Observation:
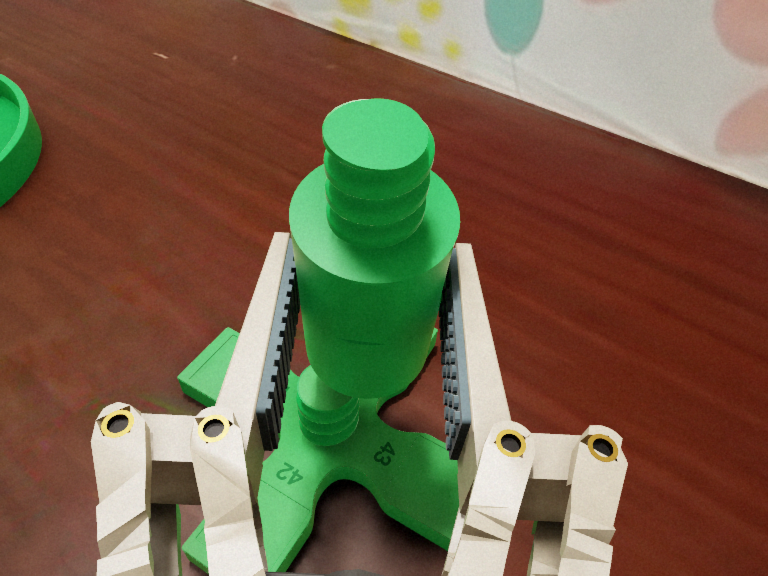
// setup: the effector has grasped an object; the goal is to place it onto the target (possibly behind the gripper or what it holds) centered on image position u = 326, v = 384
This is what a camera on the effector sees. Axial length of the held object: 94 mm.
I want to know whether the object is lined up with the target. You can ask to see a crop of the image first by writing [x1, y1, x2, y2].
[160, 100, 480, 420]
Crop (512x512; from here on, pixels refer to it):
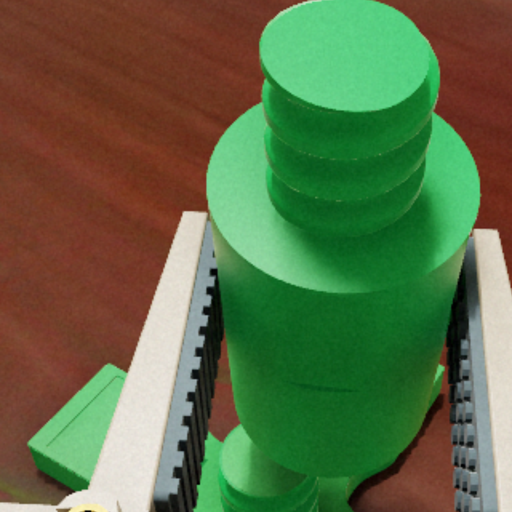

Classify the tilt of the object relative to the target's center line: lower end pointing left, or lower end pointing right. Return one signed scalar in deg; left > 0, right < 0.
0

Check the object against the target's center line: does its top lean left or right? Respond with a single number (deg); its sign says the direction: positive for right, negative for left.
0

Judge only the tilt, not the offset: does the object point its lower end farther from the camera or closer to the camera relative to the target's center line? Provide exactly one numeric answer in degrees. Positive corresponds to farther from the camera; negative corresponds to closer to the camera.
9

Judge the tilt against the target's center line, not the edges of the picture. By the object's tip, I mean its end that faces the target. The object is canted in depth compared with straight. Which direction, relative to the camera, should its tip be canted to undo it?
Toward the camera

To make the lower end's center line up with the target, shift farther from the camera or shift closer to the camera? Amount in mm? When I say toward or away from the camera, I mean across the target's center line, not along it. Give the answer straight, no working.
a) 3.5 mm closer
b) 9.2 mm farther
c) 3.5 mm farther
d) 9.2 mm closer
a

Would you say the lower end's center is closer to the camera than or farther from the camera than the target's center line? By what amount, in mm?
Farther, 3.5 mm

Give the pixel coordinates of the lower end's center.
(331, 385)

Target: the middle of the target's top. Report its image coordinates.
(266, 455)

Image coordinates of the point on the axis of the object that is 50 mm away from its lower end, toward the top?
(340, 246)

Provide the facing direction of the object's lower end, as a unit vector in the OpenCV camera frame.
[-0.05, 0.55, 0.83]

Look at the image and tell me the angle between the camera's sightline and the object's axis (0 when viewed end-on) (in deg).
28°

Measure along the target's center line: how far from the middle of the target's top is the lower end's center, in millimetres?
21.1 mm

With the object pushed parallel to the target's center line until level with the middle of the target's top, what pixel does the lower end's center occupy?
(329, 441)
